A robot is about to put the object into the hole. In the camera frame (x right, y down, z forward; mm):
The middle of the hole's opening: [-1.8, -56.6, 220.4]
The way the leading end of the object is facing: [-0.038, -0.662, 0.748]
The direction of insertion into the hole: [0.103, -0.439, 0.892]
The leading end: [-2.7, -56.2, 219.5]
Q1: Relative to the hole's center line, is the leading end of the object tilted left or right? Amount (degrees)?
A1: 8° left
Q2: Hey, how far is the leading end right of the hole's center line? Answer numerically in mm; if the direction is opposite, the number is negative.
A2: -1
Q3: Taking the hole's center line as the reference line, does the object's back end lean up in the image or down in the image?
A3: Down
